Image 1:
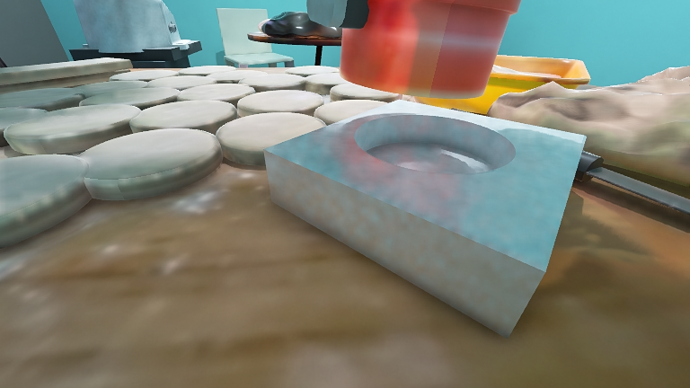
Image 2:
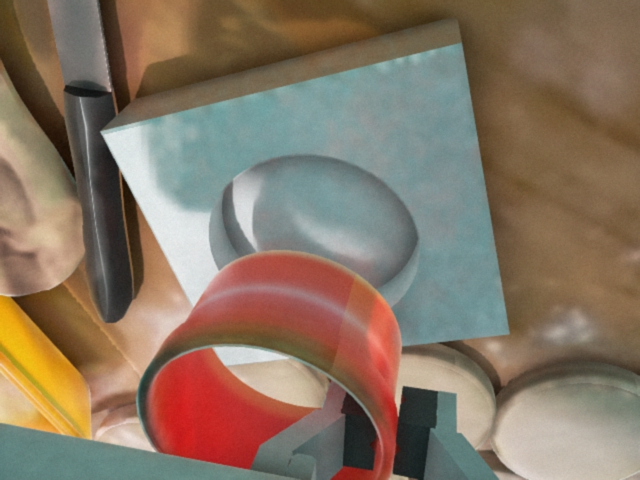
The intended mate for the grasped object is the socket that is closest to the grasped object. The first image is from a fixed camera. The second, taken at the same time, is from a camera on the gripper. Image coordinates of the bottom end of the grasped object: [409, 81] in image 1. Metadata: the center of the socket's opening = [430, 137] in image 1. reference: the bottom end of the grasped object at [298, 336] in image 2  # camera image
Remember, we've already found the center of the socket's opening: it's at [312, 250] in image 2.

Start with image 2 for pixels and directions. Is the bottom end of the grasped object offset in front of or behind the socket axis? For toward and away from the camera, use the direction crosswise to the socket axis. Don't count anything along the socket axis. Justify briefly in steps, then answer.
Image 2: leading end at [298, 336], socket at [312, 250]
Image 1: leading end at [409, 81], socket at [430, 137]
Let g be the gap along the axis, d the offset away from image 2's camera, and s the offset to the right in image 2
s ≈ 2.3 mm
In image 2 it looks 27.6 mm out along the axis: 0.6 g + 0.8 d - 0.01 s = 27.6
In image 1 it looks 24.3 mm out along the axis: 0.94 g + 0.26 d - 0.22 s = 24.3
Solving: g = 21.2 mm, d = 18.6 mm
=> Behind
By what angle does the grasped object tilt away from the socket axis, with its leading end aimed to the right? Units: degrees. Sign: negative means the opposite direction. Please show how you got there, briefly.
Leading end at [298, 336]
30 mm back along its center line: [271, 408]
If it were straight, that would be at [279, 412]
The difference has a component of 8.8 px to the left
At about 3.63 px/mm, that's 8.8 / 3.63 = 2.4 mm
Its rear end leans asin(2.4 / 30) = 5° that way, so its leading end points to the right
=> 5
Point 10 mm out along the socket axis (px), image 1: [434, 115]
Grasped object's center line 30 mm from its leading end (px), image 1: [424, 3]
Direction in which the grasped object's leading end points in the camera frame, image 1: [-0.09, 0.85, 0.53]
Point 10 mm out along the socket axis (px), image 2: [307, 268]
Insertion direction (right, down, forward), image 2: [0.14, -0.56, 0.81]
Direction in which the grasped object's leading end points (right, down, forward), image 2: [0.21, -0.53, 0.82]
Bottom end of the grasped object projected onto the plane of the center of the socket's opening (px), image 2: [308, 294]
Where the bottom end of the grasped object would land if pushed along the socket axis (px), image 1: [403, 125]
